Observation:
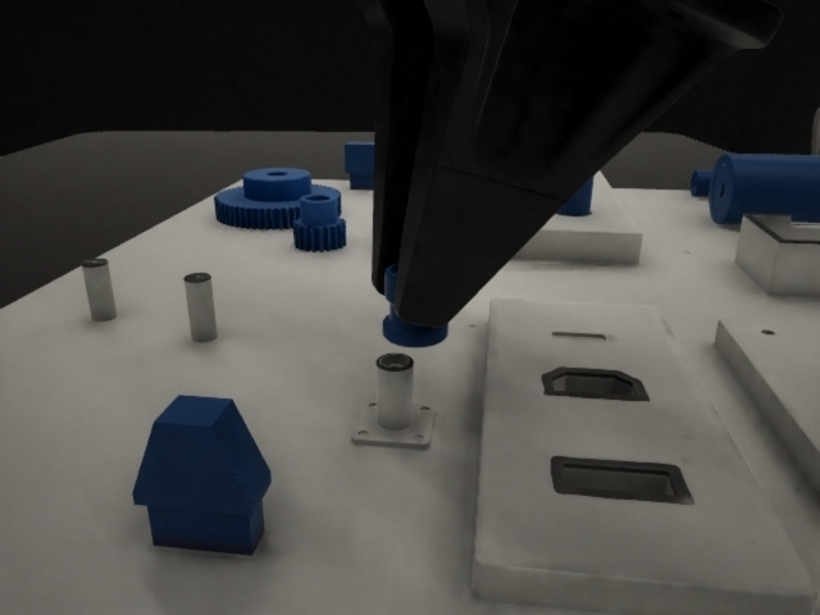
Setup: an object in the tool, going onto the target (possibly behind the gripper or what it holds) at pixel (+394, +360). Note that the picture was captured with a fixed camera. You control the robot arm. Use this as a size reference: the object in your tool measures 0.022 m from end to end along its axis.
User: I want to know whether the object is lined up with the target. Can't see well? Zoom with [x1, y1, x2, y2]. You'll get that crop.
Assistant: [320, 290, 470, 440]
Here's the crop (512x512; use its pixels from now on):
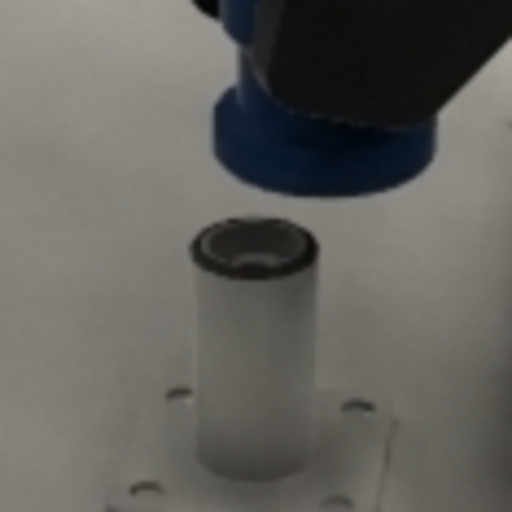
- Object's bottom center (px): (324, 154)
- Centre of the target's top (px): (254, 242)
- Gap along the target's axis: 5.6 mm
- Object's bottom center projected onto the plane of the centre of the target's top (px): (323, 232)
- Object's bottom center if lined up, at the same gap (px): (253, 164)
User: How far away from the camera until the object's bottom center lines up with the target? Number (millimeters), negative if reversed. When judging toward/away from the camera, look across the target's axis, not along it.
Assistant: -1.5
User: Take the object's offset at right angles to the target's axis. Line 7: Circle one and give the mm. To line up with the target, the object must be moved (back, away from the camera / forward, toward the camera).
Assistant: Forward, toward the camera, 1.5 mm
